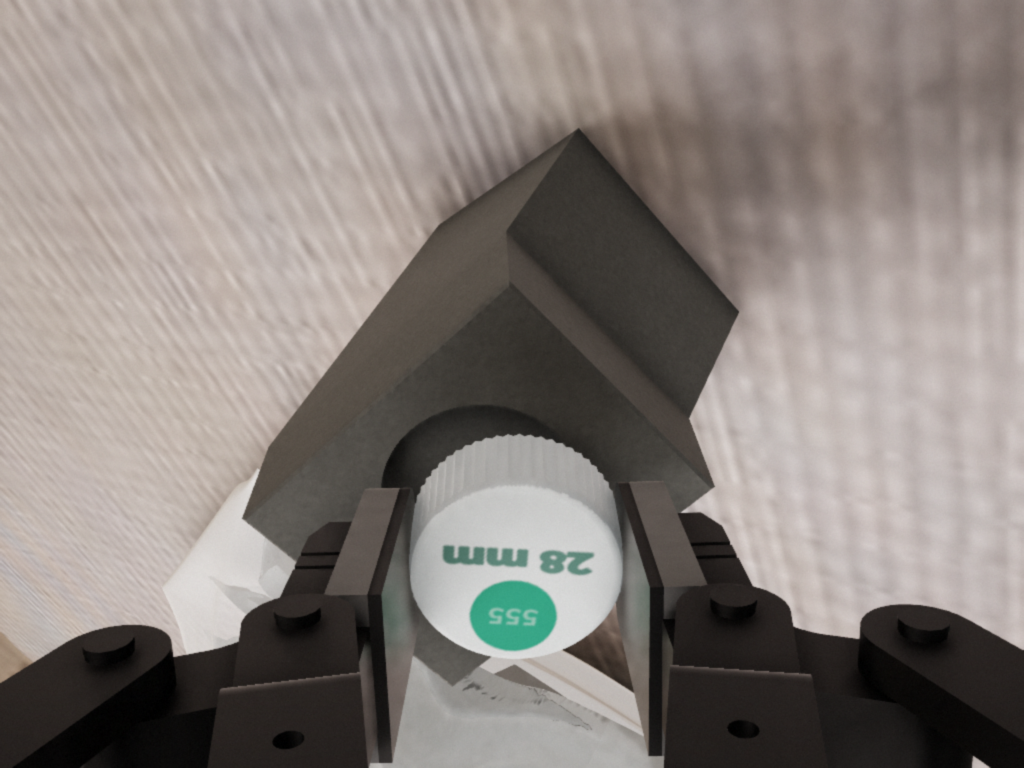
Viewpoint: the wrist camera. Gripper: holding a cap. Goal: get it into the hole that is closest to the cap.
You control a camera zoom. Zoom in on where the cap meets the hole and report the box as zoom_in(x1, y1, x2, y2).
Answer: zoom_in(240, 140, 770, 670)
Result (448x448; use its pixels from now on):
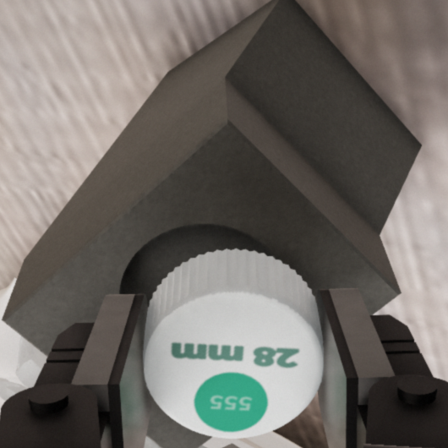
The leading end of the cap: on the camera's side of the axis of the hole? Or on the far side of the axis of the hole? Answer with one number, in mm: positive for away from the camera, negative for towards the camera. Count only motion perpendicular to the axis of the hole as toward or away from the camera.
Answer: -2.9
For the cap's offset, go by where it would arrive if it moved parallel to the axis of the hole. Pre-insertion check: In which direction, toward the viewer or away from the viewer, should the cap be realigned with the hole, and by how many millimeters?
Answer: Away from the viewer, 2.9 mm
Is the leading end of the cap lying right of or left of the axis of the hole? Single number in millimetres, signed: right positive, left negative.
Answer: 5.2
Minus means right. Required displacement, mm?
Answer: 5.2 mm
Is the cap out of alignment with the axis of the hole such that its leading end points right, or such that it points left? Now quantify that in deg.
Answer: Right, 1°
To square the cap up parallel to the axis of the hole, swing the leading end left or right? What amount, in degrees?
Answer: Left, 1°
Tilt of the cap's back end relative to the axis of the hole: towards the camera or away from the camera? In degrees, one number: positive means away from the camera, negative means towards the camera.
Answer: 0
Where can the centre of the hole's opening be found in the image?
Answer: [204, 299]
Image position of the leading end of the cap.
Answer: [232, 324]
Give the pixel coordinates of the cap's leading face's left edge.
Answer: [145, 326]
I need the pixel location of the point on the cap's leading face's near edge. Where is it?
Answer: [231, 247]
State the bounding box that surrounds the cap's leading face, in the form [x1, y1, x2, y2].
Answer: [145, 247, 319, 395]
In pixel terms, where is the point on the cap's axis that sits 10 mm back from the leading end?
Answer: [233, 357]
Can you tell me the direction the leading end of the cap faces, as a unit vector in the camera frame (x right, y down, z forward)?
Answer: [-0.01, -0.43, 0.90]
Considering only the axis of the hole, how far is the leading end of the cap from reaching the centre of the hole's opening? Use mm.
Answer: 13.4 mm
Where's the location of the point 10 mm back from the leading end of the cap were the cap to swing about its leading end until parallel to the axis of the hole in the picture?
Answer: [234, 357]
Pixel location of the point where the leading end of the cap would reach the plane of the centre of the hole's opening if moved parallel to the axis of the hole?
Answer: [230, 286]
